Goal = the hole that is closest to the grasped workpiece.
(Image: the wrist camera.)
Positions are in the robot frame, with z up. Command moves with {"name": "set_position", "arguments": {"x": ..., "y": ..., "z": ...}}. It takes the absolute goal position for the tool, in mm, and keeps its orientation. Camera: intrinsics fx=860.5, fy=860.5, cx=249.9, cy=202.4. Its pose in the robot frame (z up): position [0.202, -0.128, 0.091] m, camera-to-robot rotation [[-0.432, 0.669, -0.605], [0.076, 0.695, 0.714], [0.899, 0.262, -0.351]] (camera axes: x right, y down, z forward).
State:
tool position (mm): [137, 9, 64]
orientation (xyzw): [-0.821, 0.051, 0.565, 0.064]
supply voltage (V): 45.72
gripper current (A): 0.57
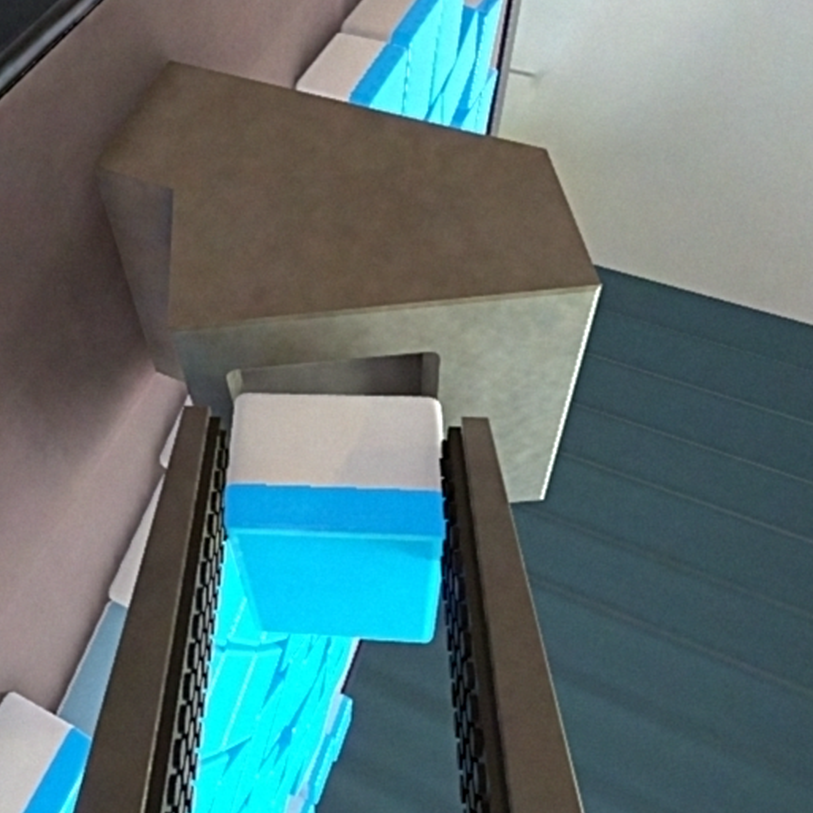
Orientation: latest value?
[-0.821, 0.051, 0.565, 0.064]
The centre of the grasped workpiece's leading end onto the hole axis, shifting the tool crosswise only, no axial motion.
{"name": "set_position", "arguments": {"x": 137, "y": 3, "z": 64}}
